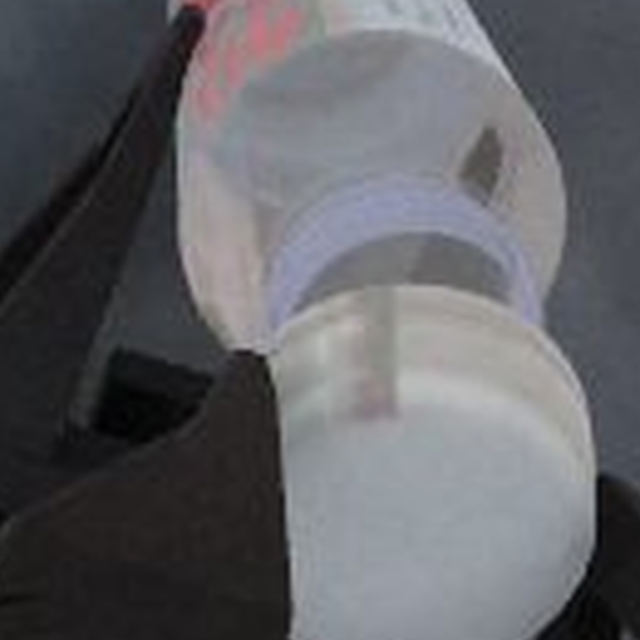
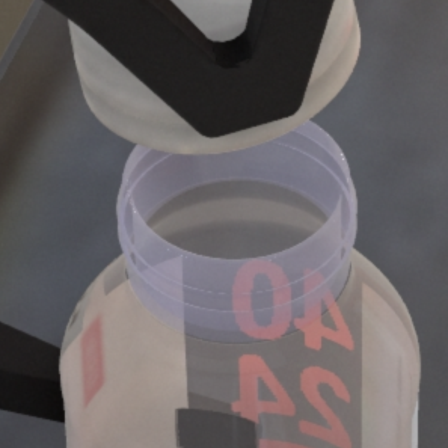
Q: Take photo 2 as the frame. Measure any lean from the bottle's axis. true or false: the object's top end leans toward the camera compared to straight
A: false
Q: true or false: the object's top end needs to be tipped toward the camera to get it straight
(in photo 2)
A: true
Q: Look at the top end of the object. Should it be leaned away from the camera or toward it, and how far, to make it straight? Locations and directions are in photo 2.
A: Toward the camera, 2 degrees
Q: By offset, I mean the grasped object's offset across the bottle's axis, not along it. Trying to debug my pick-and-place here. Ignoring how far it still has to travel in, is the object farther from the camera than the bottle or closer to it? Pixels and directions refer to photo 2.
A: Farther
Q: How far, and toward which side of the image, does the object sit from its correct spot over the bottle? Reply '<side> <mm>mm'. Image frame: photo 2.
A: left 2mm
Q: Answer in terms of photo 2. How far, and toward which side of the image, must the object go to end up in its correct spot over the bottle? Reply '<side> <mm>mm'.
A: right 2mm
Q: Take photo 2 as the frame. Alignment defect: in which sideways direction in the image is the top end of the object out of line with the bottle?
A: Left
